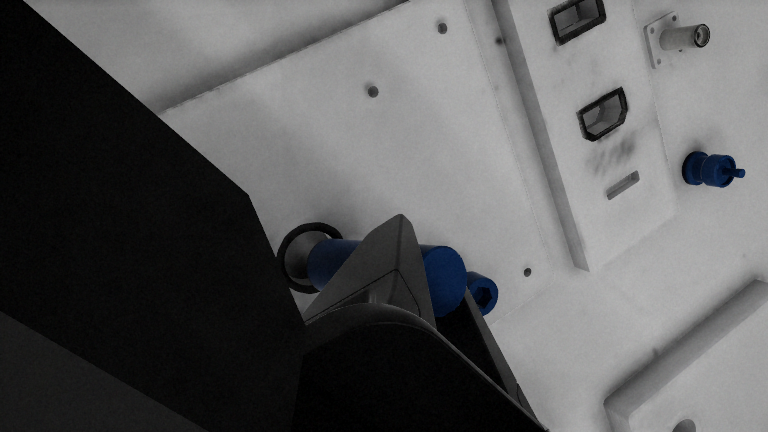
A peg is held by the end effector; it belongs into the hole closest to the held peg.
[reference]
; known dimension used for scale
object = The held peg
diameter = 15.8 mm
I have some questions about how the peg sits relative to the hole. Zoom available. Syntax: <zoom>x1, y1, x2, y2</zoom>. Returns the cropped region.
<zoom>210, 150, 460, 400</zoom>
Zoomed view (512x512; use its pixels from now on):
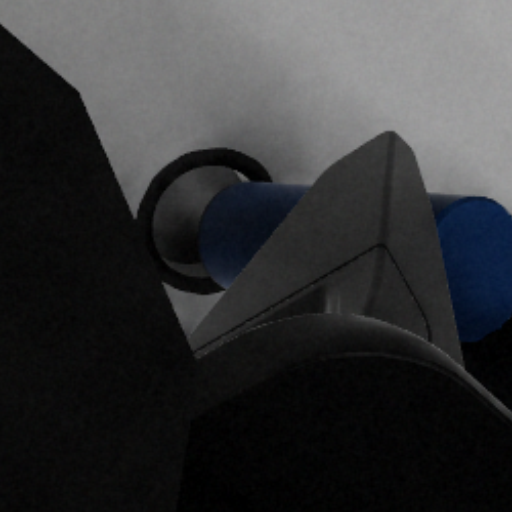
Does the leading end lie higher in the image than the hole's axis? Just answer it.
No
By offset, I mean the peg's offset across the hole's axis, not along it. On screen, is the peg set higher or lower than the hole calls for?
lower
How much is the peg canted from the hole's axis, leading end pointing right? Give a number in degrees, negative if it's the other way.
-12
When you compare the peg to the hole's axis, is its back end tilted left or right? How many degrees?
12° right
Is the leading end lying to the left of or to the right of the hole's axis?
Right
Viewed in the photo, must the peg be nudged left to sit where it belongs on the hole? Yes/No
Yes
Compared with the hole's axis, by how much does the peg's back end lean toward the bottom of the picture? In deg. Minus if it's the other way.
-9
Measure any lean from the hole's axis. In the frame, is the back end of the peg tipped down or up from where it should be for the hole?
up
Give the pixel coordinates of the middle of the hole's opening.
(209, 222)
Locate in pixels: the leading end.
(244, 236)
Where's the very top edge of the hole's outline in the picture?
(208, 165)
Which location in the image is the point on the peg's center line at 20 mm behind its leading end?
(323, 247)
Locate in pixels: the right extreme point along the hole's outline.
(265, 216)
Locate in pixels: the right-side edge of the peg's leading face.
(291, 229)
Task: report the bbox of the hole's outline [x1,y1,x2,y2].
[153, 166, 264, 279]
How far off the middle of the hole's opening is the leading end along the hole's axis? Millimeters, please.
4.9 mm
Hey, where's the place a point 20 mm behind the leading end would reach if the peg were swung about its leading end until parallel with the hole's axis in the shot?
(296, 276)
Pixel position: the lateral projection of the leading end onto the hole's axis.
(220, 231)
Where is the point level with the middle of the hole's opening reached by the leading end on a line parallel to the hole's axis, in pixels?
(233, 227)
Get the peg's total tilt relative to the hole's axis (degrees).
15
